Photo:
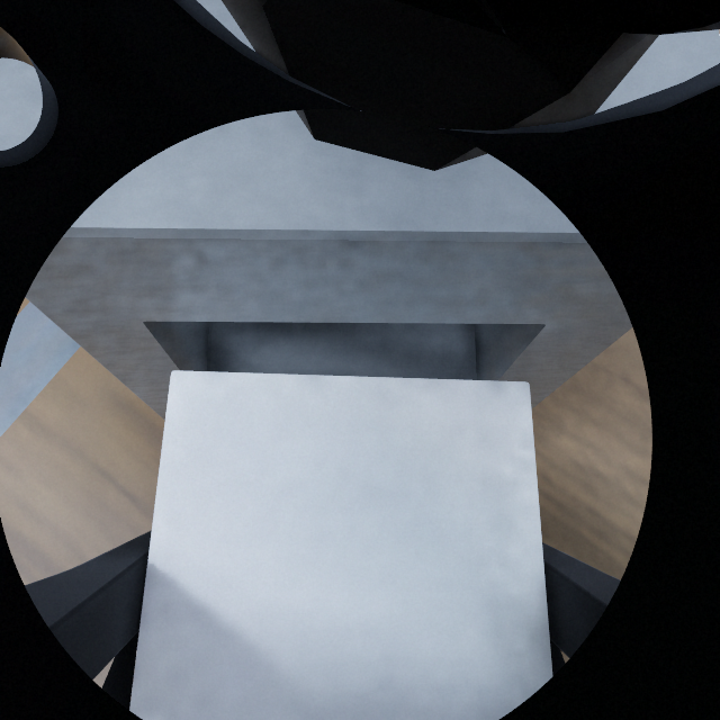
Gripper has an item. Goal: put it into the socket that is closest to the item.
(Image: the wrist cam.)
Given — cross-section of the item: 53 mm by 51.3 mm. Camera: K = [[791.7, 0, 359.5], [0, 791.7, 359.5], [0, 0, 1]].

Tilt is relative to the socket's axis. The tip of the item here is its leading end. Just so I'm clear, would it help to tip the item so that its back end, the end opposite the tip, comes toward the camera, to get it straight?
No

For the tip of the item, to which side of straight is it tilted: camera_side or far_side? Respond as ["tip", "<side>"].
["tip", "far_side"]

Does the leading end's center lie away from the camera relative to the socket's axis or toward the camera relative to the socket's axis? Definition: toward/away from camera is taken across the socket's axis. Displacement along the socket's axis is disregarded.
Away

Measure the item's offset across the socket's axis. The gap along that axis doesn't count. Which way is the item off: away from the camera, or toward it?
away

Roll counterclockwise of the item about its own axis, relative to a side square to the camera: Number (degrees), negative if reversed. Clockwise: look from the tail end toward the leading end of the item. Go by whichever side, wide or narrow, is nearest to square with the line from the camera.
-1.4

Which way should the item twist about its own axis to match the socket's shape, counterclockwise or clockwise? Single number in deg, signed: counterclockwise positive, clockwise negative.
0.9

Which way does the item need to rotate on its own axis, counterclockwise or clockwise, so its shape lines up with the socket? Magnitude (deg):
0.9° counterclockwise

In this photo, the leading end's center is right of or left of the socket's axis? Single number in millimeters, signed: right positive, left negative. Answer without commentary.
0.5
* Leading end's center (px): [346, 429]
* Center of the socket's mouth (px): [343, 370]
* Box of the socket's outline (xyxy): [141, 321, 546, 403]
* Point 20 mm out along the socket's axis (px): [343, 486]
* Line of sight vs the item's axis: 70.8°
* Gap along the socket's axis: 9.5 mm
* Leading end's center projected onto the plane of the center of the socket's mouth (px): [346, 377]
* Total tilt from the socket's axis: 9.5°
